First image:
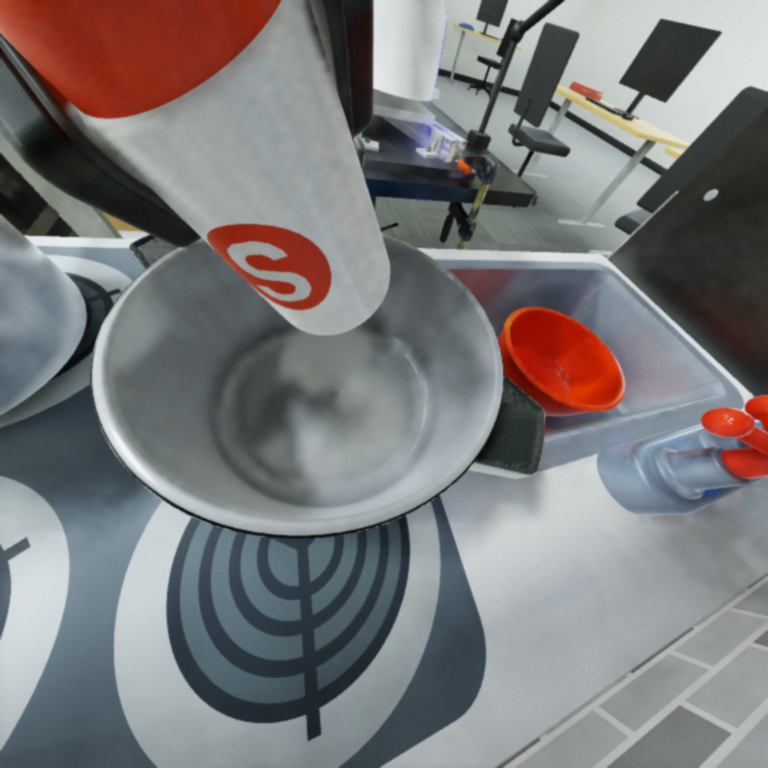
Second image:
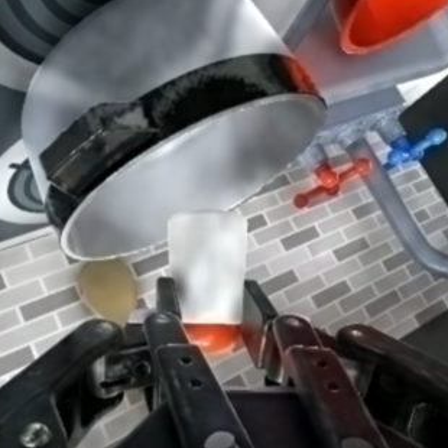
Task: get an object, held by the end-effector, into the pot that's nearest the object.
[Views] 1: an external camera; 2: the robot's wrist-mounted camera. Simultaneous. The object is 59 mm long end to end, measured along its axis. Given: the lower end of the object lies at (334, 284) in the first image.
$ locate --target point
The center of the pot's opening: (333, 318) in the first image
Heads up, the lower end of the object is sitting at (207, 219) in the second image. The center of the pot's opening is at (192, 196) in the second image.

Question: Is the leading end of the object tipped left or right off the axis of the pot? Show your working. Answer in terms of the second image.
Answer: Leading end at (207, 219)
50 mm back along its center line: (206, 334)
If it were straight, that would be at (260, 322)
The difference has a component of 53.5 px left
At about 2.39 px/mm, that's 53.5 / 2.39 = 22.4 mm
Its tail end leans asin(22.4 / 50) = 27° that way, so its leading end points right
Answer: right
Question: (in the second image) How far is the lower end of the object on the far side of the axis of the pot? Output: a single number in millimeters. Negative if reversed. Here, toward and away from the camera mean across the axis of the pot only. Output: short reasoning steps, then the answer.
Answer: The second image: leading end at (207, 219), pot at (192, 196)
The first image: leading end at (334, 284), pot at (333, 318)
Let g be the gap along the axis, d the offset away from the second image's camera, and s the offset to the right in the second image
s ≈ 1.3 mm
In the second image it looks 11.7 mm out along the axis: 0.96 g + 0.29 d = 11.7
In the first image it looks 9.9 mm out along the axis: 0.7 g - 0.56 d + 0.45 s = 9.9
Solving: g = 12.5 mm, d = -1.0 mm
Answer: -1.0
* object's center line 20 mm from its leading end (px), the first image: (298, 225)
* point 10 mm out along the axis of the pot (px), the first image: (333, 294)
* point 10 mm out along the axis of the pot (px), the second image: (202, 215)
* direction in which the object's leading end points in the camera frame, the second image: [0.03, -0.99, 0.11]
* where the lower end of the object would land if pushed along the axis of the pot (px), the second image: (194, 194)
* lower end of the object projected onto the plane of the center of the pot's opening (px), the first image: (334, 315)
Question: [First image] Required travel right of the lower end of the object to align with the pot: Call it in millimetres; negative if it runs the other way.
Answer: -0.3
